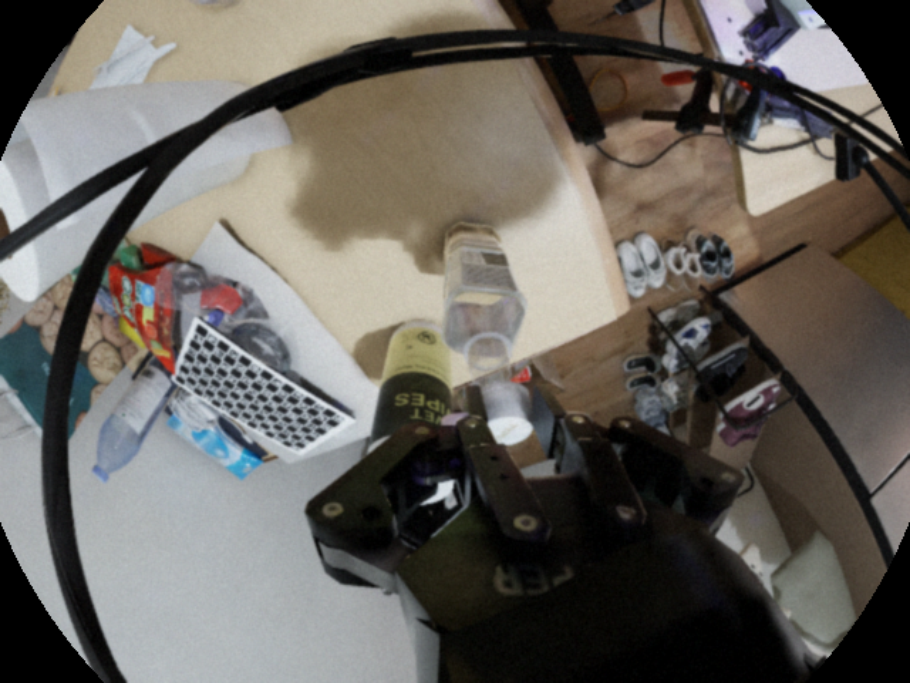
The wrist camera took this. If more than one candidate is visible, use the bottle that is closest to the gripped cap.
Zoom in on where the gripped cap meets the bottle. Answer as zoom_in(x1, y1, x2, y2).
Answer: zoom_in(410, 310, 560, 460)
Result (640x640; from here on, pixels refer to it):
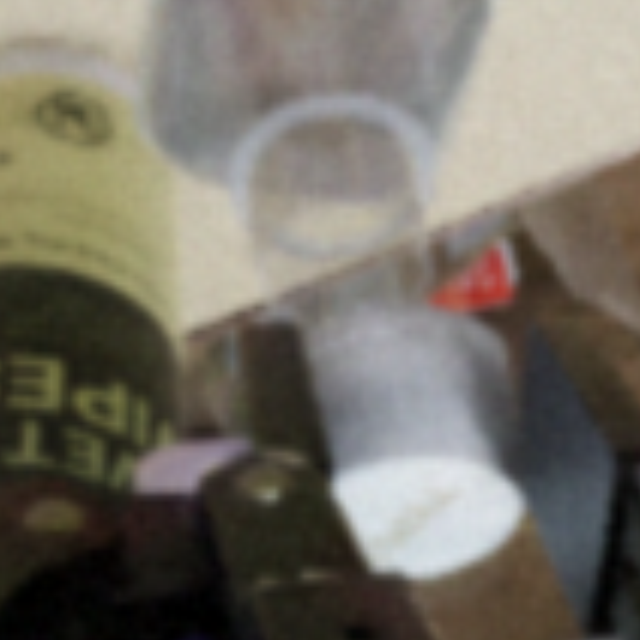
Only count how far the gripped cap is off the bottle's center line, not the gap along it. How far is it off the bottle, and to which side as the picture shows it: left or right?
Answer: 3 mm to the right
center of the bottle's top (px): (345, 270)
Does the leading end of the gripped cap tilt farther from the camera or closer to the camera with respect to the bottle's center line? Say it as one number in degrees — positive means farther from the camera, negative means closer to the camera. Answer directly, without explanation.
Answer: -7
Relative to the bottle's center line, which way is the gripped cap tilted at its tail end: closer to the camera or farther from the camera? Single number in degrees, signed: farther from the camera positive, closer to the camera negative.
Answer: 7
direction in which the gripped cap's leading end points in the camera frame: [-0.04, -0.69, 0.72]
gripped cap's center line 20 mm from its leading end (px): (403, 514)
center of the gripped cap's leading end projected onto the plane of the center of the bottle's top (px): (364, 249)
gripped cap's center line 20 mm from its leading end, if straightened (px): (401, 502)
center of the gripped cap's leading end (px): (383, 381)
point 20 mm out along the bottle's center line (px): (358, 371)
